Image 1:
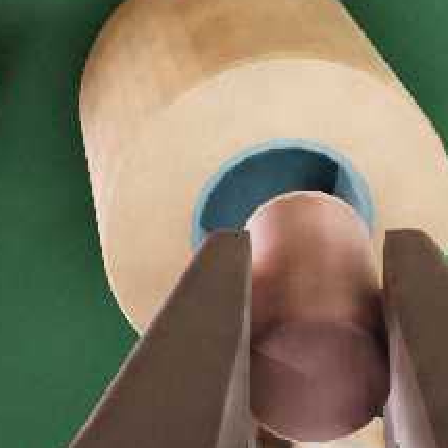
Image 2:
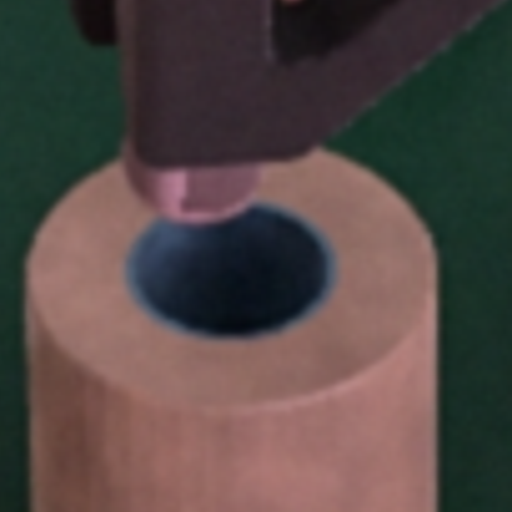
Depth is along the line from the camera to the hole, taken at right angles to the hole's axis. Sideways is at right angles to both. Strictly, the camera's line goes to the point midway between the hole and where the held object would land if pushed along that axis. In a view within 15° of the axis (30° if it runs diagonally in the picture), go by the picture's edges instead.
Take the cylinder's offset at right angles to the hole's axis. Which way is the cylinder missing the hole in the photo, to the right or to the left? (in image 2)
It's missing it to the left.
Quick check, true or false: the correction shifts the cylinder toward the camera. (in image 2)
False
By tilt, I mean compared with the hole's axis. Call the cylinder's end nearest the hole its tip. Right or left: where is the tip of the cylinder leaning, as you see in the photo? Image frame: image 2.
left
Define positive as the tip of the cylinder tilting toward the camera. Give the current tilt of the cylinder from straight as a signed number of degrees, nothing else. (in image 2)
-8
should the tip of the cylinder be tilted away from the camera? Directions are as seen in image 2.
no
